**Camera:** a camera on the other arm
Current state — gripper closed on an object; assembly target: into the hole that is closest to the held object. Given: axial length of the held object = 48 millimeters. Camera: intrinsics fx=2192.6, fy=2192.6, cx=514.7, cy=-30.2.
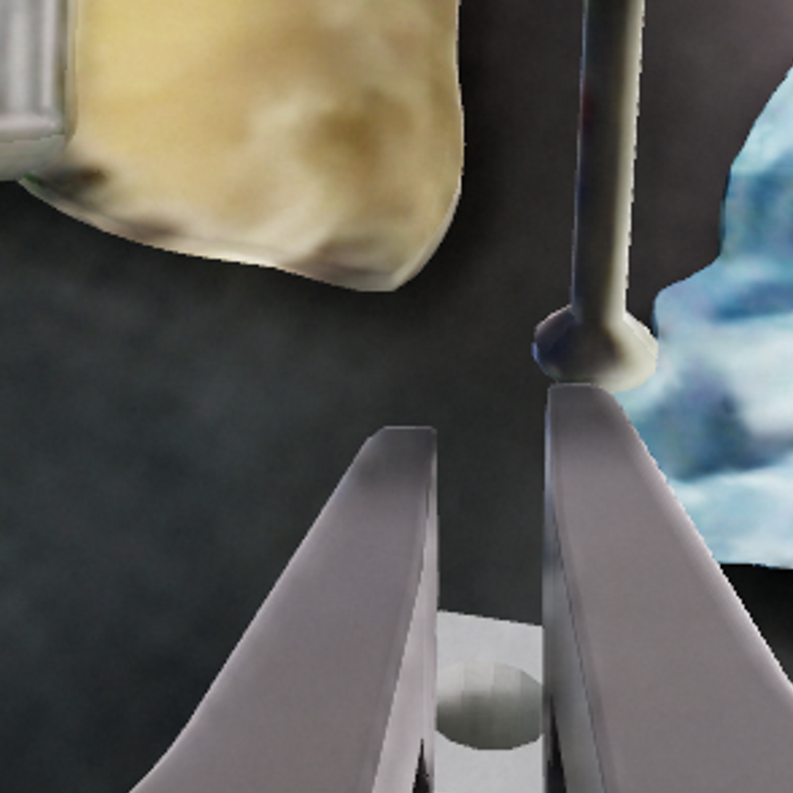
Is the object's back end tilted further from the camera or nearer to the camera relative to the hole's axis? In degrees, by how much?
nearer, 1 degree

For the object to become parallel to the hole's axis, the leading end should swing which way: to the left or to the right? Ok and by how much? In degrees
0 degrees

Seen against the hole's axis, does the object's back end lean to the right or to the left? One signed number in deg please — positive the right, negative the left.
0

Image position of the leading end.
[594, 360]

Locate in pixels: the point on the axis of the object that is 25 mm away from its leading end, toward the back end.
[627, 25]

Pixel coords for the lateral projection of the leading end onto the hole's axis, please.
[514, 380]

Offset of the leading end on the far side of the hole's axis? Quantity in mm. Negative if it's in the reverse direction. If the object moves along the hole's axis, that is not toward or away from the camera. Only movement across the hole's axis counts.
2.9

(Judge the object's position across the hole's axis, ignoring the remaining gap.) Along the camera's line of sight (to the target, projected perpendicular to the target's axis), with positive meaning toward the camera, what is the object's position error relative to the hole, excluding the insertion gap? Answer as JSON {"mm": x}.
{"mm": -2.9}

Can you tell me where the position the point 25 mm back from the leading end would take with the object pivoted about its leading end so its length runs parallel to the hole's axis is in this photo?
[630, 22]

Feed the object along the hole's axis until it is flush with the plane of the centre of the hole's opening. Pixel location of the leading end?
[559, 681]

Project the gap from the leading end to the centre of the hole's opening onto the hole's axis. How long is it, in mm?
28.2 mm

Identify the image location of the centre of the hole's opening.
[486, 704]

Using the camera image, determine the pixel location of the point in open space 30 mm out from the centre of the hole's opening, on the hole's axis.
[516, 358]
